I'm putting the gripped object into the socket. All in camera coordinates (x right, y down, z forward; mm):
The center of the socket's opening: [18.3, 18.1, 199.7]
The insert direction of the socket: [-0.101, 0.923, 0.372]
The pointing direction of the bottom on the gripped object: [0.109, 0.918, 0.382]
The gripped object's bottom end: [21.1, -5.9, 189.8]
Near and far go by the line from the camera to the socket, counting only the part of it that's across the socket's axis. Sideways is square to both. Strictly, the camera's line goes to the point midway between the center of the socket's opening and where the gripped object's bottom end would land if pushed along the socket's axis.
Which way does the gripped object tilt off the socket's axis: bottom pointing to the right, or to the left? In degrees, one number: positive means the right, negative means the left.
12

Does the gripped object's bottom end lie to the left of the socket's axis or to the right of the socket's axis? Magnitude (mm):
Right, 0.2 mm

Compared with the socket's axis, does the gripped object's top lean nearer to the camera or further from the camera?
Nearer
